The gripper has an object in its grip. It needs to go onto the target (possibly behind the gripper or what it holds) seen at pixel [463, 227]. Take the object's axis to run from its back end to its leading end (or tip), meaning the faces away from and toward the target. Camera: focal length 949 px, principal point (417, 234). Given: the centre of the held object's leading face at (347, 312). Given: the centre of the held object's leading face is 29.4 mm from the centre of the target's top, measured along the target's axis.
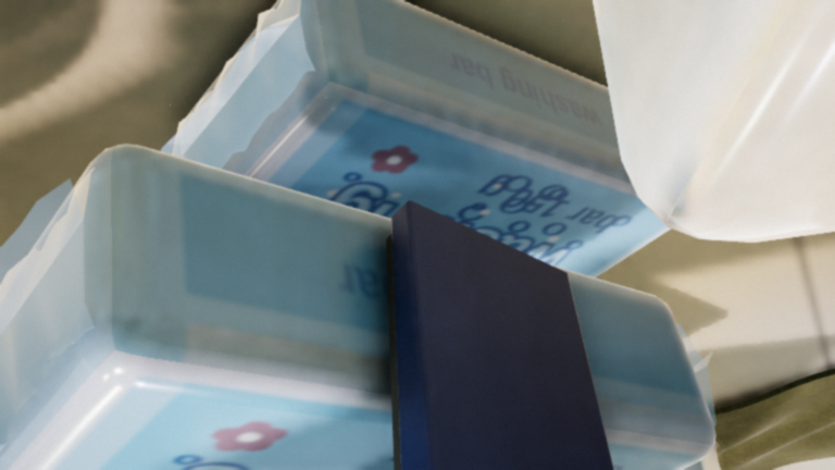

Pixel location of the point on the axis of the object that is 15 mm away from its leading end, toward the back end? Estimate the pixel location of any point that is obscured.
(362, 403)
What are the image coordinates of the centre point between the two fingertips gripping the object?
(351, 360)
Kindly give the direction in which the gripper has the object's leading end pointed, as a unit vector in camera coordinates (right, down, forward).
[-0.18, -0.82, 0.55]
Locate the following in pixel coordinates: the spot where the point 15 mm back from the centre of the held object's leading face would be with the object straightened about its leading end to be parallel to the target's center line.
(362, 405)
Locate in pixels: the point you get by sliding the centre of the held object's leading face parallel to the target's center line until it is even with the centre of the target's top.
(323, 155)
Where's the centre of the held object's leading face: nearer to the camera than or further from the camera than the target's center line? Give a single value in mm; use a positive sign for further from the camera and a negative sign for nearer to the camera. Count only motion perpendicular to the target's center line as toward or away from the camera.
-32.7
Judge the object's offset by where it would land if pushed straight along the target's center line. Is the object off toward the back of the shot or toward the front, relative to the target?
Toward the front
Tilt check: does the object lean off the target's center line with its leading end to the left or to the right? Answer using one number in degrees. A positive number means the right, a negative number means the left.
-1
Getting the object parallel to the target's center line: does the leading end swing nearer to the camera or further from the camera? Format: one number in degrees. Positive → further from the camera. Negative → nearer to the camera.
-4
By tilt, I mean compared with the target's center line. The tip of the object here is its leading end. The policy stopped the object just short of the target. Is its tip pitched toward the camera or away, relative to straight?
Its tip is pitched away from the camera.
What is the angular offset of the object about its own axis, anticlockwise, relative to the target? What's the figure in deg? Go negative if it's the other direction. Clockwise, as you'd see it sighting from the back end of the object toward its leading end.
-1
